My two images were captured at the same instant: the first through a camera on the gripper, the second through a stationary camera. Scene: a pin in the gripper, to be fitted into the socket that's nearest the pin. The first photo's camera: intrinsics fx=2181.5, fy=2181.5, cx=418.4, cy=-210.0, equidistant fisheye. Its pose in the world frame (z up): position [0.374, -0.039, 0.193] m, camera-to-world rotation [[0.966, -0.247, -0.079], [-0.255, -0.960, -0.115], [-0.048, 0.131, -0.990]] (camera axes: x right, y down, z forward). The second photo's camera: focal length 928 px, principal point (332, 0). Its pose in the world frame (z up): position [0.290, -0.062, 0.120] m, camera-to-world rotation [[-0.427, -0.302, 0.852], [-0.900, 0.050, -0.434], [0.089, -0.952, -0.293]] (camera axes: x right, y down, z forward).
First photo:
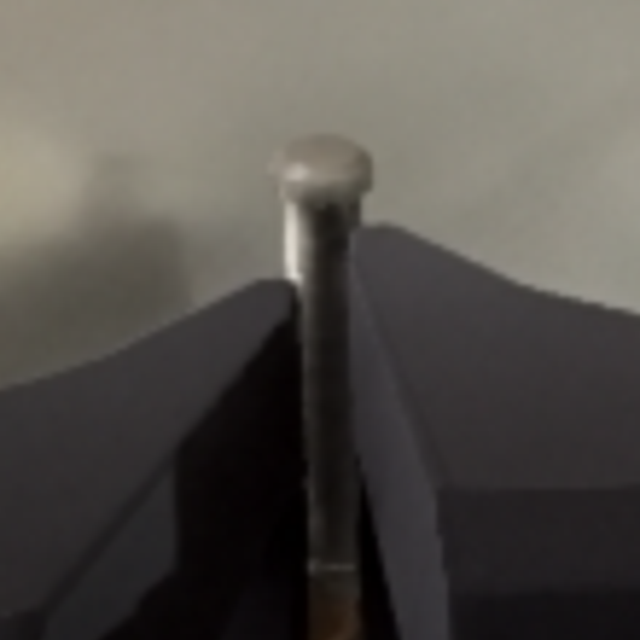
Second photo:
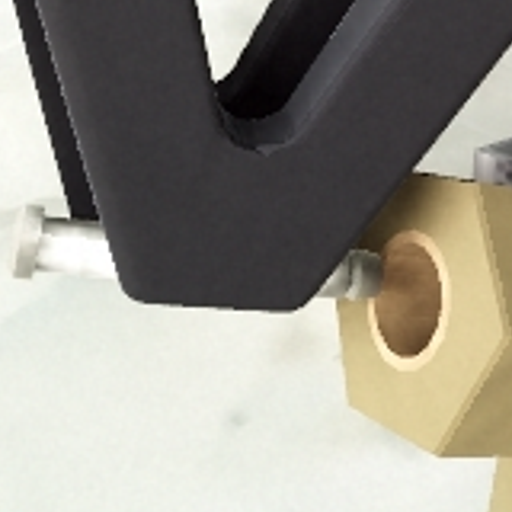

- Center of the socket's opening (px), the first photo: (284, 610)
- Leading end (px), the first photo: (340, 585)
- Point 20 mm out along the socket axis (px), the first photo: (179, 368)
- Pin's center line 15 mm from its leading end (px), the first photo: (330, 377)
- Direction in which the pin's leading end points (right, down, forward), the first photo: [0.02, 0.96, 0.28]
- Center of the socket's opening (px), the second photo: (406, 298)
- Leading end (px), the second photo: (375, 276)
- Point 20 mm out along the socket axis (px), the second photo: (181, 278)
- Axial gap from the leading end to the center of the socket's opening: 0.8 mm
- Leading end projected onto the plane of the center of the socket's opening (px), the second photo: (383, 276)
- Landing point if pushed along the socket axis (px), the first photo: (344, 594)
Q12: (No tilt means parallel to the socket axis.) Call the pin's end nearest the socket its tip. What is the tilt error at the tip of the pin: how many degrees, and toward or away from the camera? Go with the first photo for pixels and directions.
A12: 4° toward the camera
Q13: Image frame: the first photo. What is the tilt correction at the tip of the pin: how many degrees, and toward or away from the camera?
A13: 4° away from the camera
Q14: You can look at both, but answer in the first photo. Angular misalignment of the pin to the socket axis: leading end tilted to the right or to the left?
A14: Left
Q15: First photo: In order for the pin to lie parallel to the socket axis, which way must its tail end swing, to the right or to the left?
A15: Left
